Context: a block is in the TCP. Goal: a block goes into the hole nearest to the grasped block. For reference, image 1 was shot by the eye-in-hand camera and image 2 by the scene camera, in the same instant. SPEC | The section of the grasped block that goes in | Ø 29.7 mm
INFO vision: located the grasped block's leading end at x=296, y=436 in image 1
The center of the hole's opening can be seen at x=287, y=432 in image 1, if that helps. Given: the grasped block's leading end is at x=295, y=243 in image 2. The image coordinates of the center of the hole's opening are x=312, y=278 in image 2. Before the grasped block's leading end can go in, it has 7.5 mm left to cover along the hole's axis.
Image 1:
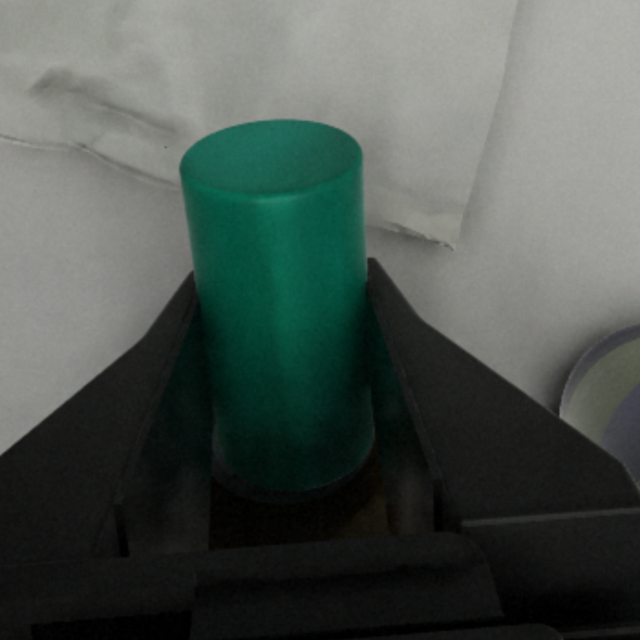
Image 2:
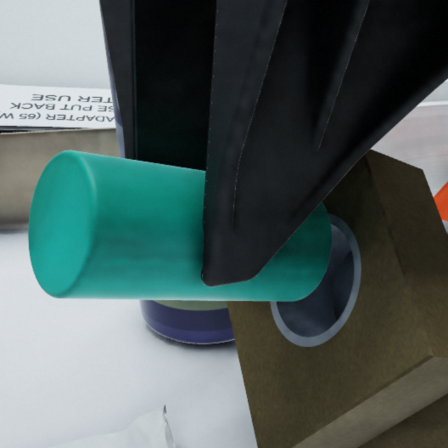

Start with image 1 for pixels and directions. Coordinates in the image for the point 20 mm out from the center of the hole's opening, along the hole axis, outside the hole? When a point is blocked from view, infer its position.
x=281, y=361

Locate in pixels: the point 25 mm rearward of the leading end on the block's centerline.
x=286, y=330

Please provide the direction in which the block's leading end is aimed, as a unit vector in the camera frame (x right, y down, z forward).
[0.05, 0.87, 0.49]

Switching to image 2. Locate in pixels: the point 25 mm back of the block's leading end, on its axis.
x=210, y=236

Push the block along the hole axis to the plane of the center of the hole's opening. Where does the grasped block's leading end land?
x=316, y=248

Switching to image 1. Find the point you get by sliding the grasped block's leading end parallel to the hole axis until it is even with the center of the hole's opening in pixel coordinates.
x=298, y=461

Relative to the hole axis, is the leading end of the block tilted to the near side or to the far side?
near side

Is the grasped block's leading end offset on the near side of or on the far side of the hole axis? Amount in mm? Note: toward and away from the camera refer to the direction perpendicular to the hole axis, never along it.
7.9 mm to the near side

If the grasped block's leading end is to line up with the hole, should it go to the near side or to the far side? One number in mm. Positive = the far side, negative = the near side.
7.9

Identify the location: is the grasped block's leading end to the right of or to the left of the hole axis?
right

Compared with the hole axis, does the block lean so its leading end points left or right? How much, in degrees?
1 degree right
